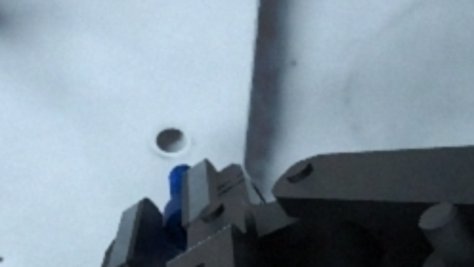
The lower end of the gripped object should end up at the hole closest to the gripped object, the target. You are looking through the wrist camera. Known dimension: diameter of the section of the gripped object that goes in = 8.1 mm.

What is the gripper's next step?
Swing the gripped object's rear end 3.1° to the left and 14.3° further from the camera, pivoting on its leading end. Move the gripped object 3.4 mm to the left. Then guide it straight in.
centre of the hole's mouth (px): (171, 141)
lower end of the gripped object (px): (183, 177)
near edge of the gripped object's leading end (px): (183, 164)
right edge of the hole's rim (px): (187, 141)
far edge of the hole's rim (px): (171, 153)
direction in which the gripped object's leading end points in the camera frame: [-0.02, -0.43, 0.90]
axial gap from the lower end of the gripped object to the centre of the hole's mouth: 16.4 mm
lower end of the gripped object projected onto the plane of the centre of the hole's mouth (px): (183, 140)
